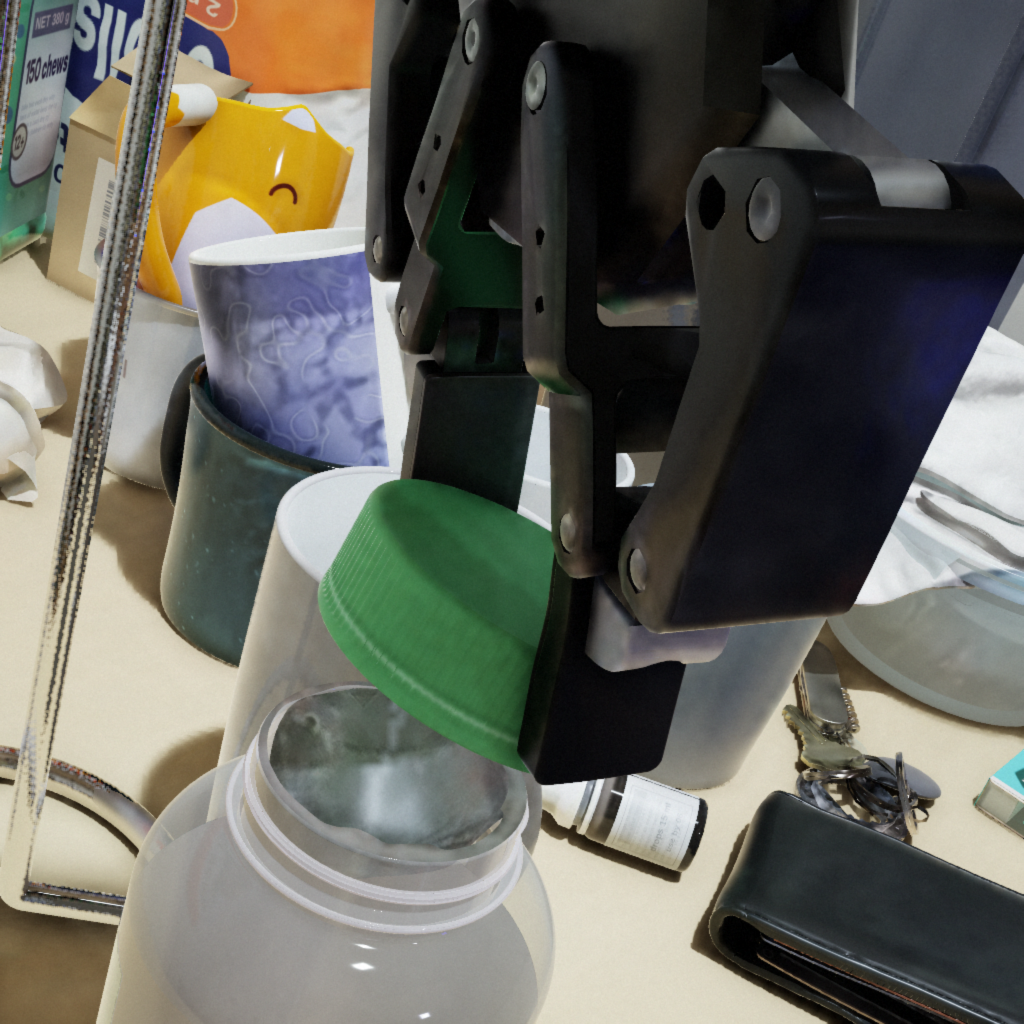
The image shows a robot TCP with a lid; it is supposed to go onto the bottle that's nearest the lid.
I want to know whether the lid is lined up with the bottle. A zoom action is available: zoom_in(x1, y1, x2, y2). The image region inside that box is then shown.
zoom_in(50, 410, 630, 990)
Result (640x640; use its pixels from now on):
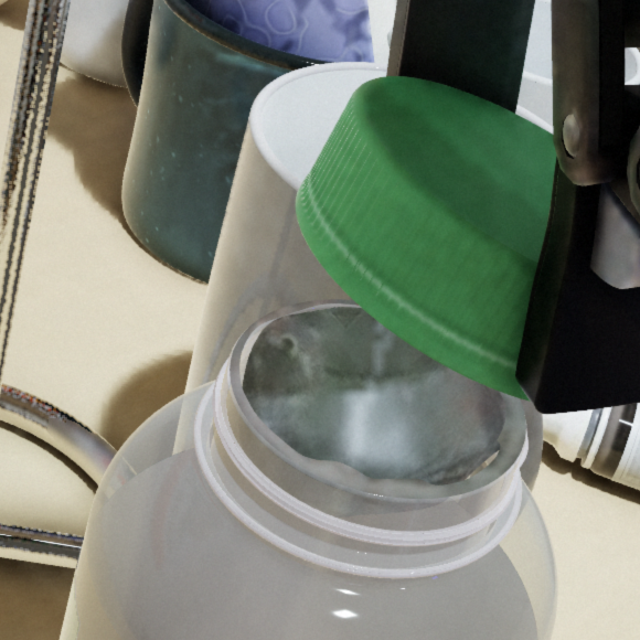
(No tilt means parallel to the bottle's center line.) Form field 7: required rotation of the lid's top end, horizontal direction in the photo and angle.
Left, 12°
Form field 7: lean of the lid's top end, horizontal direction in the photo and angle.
Right, 12°
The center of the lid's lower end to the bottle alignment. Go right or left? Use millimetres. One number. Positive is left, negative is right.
+7.5
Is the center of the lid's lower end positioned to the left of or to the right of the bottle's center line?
Right
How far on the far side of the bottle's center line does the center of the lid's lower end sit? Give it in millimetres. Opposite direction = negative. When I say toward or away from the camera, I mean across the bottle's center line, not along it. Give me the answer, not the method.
+1.5
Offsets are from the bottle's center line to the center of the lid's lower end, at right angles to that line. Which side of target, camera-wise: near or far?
Far.
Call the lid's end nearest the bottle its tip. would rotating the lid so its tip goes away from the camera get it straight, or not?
yes
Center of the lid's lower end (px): [467, 282]
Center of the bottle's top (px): [380, 391]
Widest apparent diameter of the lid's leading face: 386 px
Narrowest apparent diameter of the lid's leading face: 151 px
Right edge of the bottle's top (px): [527, 440]
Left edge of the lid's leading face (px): [299, 188]
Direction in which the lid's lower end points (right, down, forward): [-0.49, 0.82, 0.29]
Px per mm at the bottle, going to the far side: 3.8
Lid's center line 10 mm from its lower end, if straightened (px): [485, 228]
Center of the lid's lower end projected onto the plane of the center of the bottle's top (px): [427, 400]
